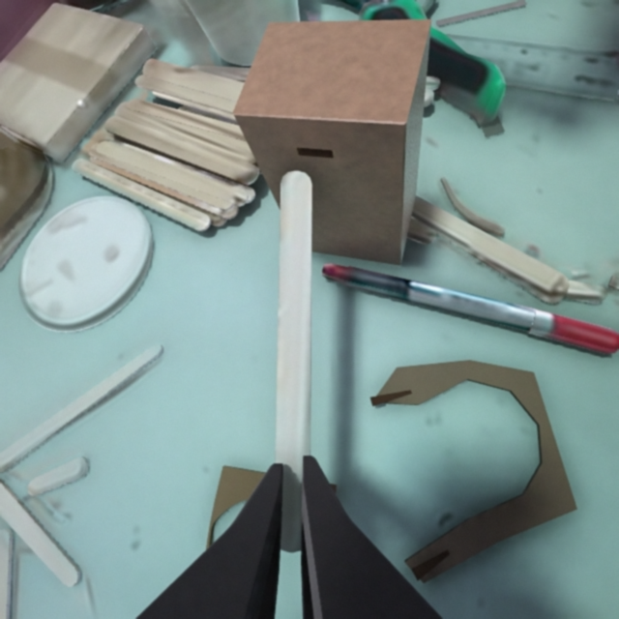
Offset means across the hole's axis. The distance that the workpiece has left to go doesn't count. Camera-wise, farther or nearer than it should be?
Farther
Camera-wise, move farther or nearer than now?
Nearer
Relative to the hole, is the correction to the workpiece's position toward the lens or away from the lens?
Toward the lens
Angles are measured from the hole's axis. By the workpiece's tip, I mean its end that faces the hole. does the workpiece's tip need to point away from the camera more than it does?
yes
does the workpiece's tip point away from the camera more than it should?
no
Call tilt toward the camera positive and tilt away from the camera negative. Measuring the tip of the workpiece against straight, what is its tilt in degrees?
+3°
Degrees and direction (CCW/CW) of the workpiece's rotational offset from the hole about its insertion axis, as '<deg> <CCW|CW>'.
14 CW
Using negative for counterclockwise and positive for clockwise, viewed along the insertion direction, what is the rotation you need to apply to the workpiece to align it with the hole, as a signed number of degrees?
-14°
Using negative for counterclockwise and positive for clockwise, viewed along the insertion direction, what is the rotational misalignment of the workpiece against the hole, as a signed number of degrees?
+14°
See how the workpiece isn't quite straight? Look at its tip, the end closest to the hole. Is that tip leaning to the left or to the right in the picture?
Left
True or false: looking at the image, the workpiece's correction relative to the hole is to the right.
True
